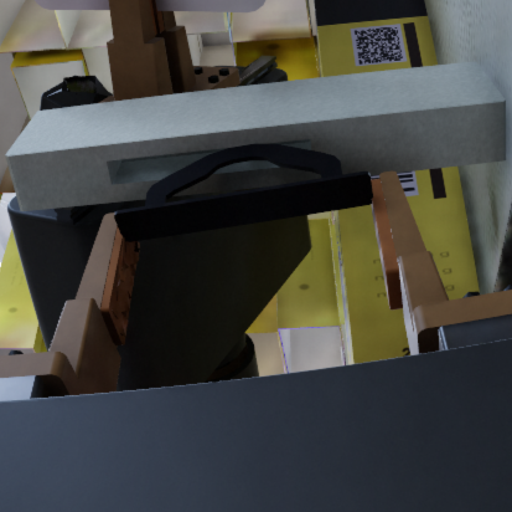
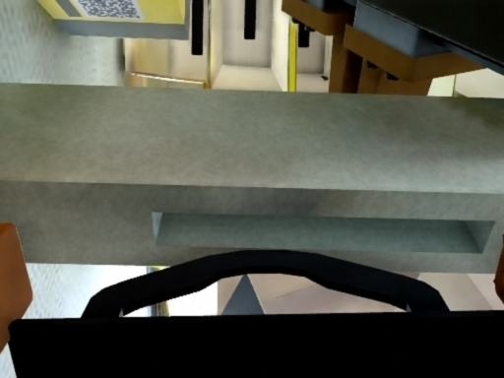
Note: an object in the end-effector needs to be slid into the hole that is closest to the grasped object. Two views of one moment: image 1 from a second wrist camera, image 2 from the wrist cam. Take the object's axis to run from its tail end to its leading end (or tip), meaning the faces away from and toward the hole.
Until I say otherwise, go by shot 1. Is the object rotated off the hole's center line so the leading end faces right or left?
Left
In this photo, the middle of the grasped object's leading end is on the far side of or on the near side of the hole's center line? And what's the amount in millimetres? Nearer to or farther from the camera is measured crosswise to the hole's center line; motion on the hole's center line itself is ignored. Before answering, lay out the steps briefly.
Shot 1: leading end at (242, 147), hole at (208, 162)
Shot 2: leading end at (262, 253), hole at (322, 233)
Let g be the gap along the axis, d the offset away from shot 1's camera, and s the offset to the right in shot 1
s ≈ 8.4 mm
In shot 1 it looks -5.5 mm out along the axis: 0.43 g + 0.9 d - 0.04 s = -5.5
In shot 2 it looks 1.7 mm out along the axis: 0.66 g - 0.65 d - 0.38 s = 1.7
Solving: g = 1.2 mm, d = -6.3 mm
So: Near side, 6.3 mm
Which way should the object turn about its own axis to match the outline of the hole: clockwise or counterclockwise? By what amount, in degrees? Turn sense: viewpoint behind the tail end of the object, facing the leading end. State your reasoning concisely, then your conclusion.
Across its leading end, its midline runs from (209, 153) to (275, 142)
Matched to the hole, that would run from (208, 151) to (276, 143)
So it's rolled about 3° counterclockwise
So: Clockwise, 3°
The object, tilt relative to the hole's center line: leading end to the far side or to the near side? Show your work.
If it were straight, the object would be seen about 24° from end-on
It's seen about 37° from end-on
Its tail end leans 37 - 24 = 13° to the far side, so its leading end points to the near side
So: Near side
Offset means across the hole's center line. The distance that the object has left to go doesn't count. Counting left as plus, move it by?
8.4 mm
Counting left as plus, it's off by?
-8.4 mm
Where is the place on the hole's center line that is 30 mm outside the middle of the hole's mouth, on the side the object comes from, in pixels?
(198, 216)
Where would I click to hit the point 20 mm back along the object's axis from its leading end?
(242, 197)
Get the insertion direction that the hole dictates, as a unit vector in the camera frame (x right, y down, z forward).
[0.00, -0.41, 0.91]
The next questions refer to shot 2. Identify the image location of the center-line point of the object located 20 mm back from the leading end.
(264, 329)
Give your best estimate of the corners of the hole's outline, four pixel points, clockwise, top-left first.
(151, 212), (495, 220), (482, 253), (155, 245)
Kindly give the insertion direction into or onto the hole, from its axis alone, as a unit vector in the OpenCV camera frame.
[0.00, -0.59, 0.81]
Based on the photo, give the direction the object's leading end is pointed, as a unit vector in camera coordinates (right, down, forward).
[0.00, -0.38, 0.92]
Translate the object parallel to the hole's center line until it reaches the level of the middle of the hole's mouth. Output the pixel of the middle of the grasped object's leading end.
(262, 248)
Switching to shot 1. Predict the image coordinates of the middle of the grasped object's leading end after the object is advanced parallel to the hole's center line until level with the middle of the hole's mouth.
(242, 146)
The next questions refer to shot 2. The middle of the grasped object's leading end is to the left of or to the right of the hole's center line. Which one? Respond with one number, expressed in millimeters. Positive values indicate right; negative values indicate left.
-10.2
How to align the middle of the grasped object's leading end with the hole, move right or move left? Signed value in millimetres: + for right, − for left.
10.2
